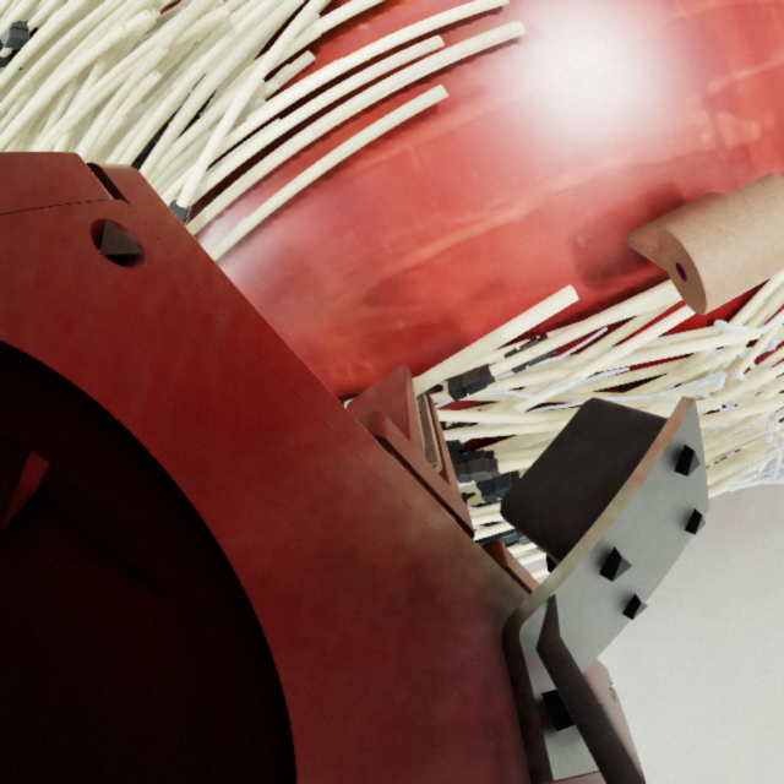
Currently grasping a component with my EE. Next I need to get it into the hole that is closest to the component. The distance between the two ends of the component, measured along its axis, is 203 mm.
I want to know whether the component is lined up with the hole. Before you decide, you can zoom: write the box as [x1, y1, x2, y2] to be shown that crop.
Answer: [490, 110, 770, 390]
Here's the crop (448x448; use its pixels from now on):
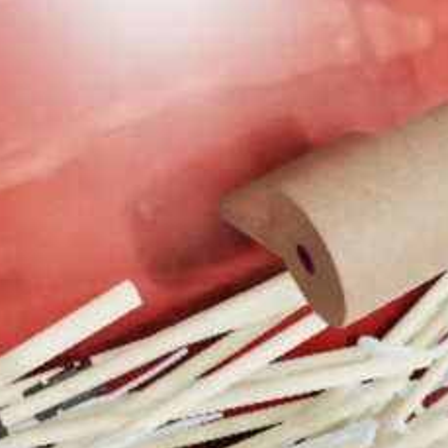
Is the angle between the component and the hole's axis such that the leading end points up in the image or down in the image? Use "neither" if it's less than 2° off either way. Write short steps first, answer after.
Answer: Leading end at (134, 291)
20 mm back along its center line: (45, 345)
If it were straight, that would be at (43, 339)
The difference has a component of 6.6 px down in the image
At about 5.32 px/mm, that's 6.6 / 5.32 = 1.2 mm
Its rear end leans asin(1.2 / 20) = 3° that way, so its leading end points up in the image
So: Up
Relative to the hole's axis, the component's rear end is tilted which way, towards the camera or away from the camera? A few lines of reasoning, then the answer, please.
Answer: If it were straight, the component would be seen about 86° from end-on
It's seen about 80° from end-on
Its rear end leans 86 - 80 = 6° towards the camera, so its leading end points away from the camera
So: Towards
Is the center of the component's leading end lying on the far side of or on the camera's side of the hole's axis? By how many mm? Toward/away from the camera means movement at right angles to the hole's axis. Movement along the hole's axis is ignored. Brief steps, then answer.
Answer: Leading end at (134, 291), hole at (305, 259)
Gap along the axis ≈ 35.1 mm
Pushed straight in, it lands at (287, 211)
Its miss has a component of 6.2 px towards the camera
Scale that way ≈ 1.58 px/mm
Offset = 6.2 / 1.58 = 3.9 mm
So: Camera's side, 3.9 mm
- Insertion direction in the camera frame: [0.79, -0.41, -0.46]
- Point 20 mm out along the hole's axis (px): (222, 303)
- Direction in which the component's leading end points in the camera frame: [0.80, -0.48, -0.36]
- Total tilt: 7°
